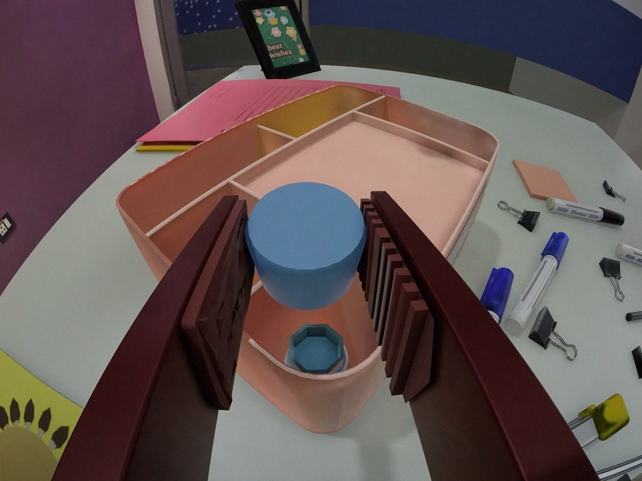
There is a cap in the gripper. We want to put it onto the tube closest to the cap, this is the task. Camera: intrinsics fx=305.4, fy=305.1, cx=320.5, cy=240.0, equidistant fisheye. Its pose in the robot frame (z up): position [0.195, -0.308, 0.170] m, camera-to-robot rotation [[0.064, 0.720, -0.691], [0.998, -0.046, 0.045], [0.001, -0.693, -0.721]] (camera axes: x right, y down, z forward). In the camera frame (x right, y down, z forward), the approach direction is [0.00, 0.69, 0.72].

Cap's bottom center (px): (307, 270)
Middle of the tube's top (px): (316, 347)
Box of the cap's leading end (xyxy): [261, 235, 352, 312]
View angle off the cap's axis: 32°
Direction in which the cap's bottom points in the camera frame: [-0.02, 0.62, 0.79]
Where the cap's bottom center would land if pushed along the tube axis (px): (310, 327)
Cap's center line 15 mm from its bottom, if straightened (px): (304, 232)
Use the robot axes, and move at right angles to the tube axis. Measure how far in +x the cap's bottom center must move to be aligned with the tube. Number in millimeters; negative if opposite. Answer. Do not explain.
8.2
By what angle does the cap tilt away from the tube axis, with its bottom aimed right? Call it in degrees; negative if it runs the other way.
-1
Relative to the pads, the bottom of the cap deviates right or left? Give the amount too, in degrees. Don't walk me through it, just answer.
0°
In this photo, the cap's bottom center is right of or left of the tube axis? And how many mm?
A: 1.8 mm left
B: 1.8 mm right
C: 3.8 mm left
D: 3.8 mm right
A
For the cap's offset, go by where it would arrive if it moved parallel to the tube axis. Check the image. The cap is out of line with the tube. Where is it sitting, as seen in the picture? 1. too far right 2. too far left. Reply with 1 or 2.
2
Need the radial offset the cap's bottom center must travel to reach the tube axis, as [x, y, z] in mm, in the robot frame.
[8.2, 1.7, 0.0]
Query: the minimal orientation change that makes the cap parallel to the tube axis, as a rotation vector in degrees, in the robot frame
[1, -6, 0]
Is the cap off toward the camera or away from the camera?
away from the camera
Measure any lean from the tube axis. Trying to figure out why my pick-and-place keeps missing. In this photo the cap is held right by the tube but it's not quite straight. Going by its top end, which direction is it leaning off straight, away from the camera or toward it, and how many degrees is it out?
Toward the camera, 6°
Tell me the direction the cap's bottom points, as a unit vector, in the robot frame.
[-0.10, -0.02, -0.99]
